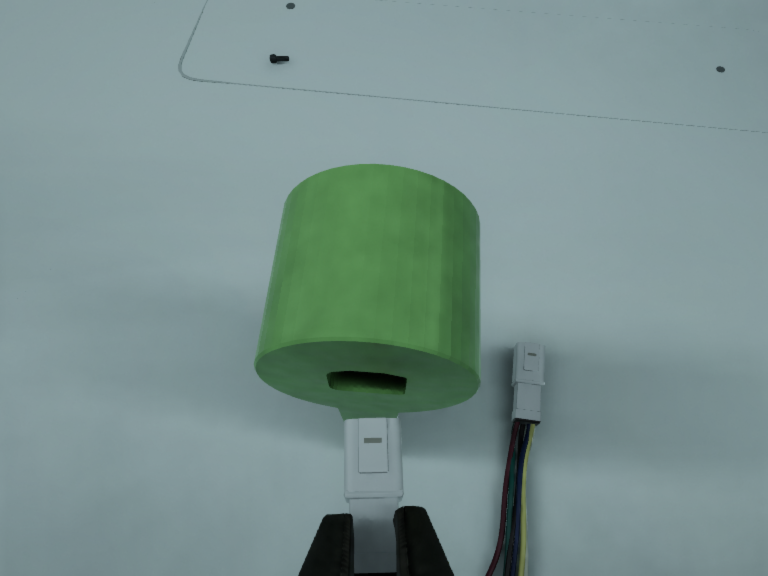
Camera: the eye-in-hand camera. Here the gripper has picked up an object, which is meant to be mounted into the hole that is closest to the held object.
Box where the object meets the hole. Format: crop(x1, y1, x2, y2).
crop(230, 246, 560, 576)
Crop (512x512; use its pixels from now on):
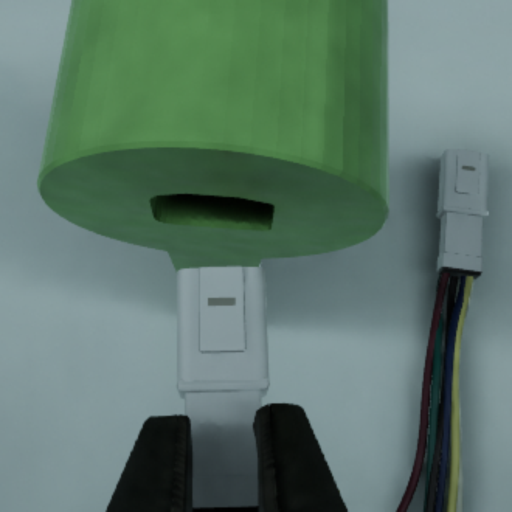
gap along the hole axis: 8.5 mm
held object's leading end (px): (221, 272)
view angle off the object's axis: 77°
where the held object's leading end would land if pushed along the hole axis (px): (227, 206)

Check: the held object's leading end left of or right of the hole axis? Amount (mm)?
1.9 mm right

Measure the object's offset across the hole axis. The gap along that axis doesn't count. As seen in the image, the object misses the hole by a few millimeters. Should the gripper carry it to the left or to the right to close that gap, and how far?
To the left, 1.9 mm
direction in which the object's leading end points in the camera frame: [0.02, -0.89, 0.45]
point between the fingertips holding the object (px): (224, 444)
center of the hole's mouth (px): (212, 212)

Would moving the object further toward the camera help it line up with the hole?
No
